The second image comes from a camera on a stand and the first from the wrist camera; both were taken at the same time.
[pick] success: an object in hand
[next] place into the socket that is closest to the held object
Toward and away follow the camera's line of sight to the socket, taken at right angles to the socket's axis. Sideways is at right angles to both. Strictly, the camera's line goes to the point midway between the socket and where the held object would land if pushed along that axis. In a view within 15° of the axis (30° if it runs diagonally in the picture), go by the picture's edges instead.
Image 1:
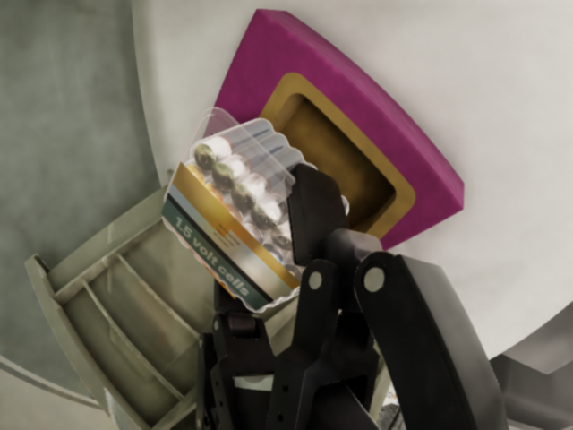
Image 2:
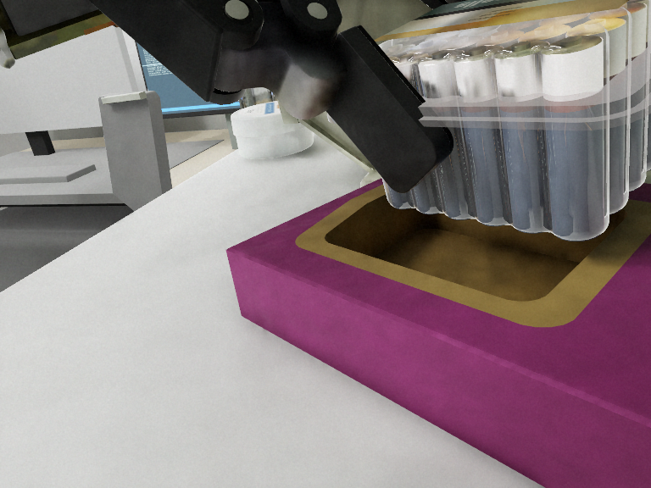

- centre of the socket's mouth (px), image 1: [316, 181]
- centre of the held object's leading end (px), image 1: [278, 196]
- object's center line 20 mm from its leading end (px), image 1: [258, 215]
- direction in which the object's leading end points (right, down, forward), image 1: [0.43, -0.48, 0.76]
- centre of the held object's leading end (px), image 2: [514, 174]
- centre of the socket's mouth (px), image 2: [461, 222]
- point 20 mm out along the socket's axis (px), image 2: [460, 154]
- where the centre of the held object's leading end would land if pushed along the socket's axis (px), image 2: [513, 209]
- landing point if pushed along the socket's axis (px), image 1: [290, 186]
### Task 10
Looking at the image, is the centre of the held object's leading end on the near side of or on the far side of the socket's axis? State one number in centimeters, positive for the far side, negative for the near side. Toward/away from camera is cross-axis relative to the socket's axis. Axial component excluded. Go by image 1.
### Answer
1.57
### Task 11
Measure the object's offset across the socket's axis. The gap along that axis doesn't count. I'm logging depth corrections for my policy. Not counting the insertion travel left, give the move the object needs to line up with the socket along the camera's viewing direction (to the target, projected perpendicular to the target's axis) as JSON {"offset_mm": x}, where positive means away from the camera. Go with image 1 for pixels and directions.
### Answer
{"offset_mm": -15.7}
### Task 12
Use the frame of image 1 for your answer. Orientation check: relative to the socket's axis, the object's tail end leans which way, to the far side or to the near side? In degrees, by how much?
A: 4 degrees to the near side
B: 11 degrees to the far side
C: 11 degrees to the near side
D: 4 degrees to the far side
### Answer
C
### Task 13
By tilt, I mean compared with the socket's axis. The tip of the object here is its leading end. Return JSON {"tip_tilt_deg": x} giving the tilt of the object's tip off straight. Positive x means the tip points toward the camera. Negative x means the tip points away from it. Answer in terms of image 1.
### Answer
{"tip_tilt_deg": -11}
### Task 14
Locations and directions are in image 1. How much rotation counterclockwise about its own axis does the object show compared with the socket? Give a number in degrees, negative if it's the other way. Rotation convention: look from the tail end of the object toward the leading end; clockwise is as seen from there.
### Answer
-1
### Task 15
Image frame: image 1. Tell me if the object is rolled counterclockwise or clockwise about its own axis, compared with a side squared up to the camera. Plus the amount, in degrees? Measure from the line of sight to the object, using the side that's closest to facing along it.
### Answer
2 degrees counterclockwise
